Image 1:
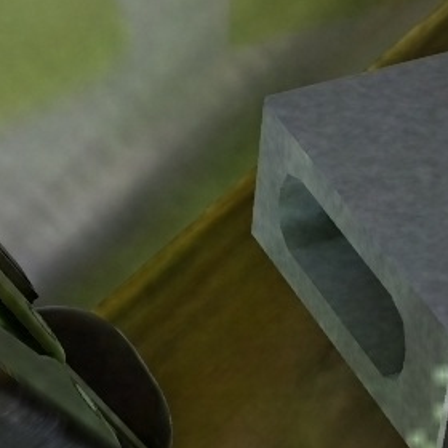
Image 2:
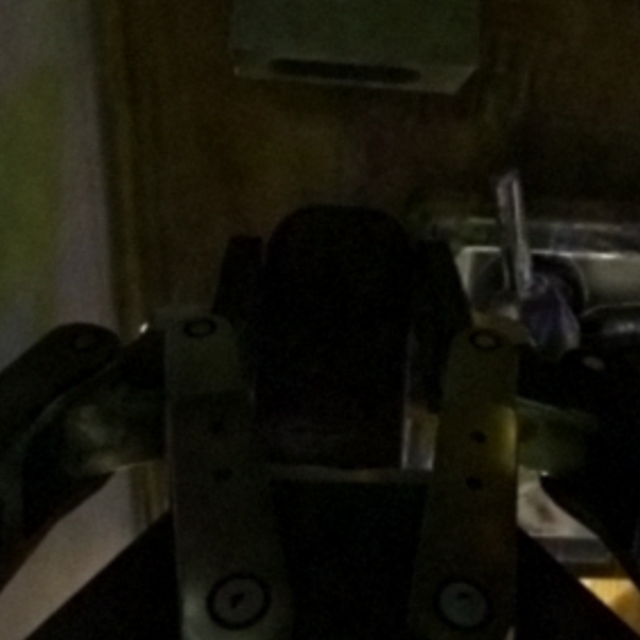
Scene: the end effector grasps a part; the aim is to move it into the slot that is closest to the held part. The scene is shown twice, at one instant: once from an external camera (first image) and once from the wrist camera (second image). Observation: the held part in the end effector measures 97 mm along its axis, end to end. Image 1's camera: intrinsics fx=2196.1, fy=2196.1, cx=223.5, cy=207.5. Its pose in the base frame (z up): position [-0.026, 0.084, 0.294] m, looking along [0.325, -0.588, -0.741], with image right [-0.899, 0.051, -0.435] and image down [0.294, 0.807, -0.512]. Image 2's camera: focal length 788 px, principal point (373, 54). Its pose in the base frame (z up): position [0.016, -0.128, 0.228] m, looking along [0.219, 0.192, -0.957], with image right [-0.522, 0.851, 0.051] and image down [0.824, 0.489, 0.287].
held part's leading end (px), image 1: (148, 373)
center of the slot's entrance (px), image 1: (339, 274)
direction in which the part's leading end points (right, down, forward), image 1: [0.89, -0.39, 0.24]
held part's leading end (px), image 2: (344, 204)
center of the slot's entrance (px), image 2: (344, 71)
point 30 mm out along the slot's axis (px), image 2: (335, 195)
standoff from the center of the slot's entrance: 31 mm
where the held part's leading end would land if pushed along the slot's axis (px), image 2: (352, 79)
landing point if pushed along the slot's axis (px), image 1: (342, 317)
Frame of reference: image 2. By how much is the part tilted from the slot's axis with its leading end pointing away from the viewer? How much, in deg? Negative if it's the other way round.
-11.7
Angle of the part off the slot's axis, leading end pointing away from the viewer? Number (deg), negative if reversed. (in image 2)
-11.7
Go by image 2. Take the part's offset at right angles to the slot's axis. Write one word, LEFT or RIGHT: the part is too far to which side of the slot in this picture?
RIGHT
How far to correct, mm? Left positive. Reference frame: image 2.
2 mm
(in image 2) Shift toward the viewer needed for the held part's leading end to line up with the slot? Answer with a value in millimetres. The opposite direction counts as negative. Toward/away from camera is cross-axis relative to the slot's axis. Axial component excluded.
7
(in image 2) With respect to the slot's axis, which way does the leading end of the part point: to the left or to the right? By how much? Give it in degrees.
0.4° right
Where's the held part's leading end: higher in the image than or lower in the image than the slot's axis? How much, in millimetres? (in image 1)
6 mm lower
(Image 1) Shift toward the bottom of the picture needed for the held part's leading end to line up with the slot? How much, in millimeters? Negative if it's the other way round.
-6
